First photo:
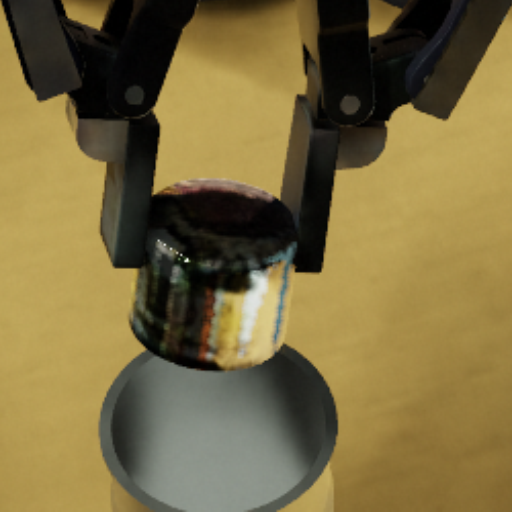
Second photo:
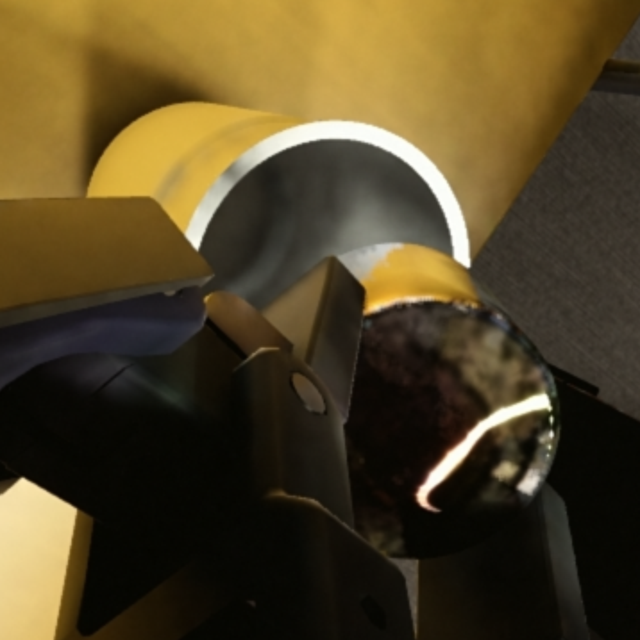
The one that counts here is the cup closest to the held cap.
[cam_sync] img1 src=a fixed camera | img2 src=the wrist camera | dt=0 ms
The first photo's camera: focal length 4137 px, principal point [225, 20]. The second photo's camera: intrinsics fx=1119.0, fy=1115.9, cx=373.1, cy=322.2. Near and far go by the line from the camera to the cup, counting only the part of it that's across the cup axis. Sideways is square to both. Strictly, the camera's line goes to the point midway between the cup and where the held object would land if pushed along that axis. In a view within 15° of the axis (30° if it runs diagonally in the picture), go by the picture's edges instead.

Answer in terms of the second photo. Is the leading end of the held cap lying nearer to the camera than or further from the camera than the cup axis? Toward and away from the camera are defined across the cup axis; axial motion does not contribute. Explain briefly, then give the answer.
The second photo: leading end at [390, 359], cup at [328, 281]
The first photo: leading end at [206, 325], cup at [218, 426]
Let g be the gap along the axis, d the offset away from the second photo's camera, and s the offset downward in the second photo
s ≈ 6.3 mm
In the second photo it looks 13.9 mm out along the axis: 0.46 g + 0.89 d - 0.03 s = 13.9
In the first photo it looks 24.0 mm out along the axis: 0.58 g - 0.3 d + 0.76 s = 24.0
Solving: g = 32.6 mm, d = -1.0 mm
Final answer: Nearer
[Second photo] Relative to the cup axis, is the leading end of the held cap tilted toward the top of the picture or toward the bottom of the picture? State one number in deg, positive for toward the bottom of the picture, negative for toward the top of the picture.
-13
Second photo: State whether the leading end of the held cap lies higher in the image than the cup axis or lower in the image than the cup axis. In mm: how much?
Lower, 6.3 mm
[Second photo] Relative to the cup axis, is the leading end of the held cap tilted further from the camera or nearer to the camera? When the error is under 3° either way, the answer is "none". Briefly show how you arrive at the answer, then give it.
Leading end at [390, 359]
30 mm back along its center line: [421, 440]
If it were straight, that would be at [494, 421]
The difference has a component of 46.0 px nearer to the camera
At about 6.16 px/mm, that's 46.0 / 6.16 = 7.5 mm
Its back end leans asin(7.5 / 30) = 14° that way, so its leading end points further from the camera
Final answer: Further
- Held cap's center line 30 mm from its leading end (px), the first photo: [220, 220]
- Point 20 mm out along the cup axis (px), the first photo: [215, 378]
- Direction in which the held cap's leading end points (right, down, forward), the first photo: [-0.11, 0.85, 0.52]
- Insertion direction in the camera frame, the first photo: [0.03, 0.65, 0.76]
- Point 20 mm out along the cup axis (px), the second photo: [378, 307]
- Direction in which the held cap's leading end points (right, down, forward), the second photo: [-0.12, -0.32, 0.94]
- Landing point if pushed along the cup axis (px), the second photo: [307, 309]
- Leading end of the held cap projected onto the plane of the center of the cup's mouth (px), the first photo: [211, 405]
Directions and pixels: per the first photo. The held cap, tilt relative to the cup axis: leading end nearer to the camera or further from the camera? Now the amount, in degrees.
Nearer, 18°
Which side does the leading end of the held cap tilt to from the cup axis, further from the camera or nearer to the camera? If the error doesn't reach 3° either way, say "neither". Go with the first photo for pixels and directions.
Nearer
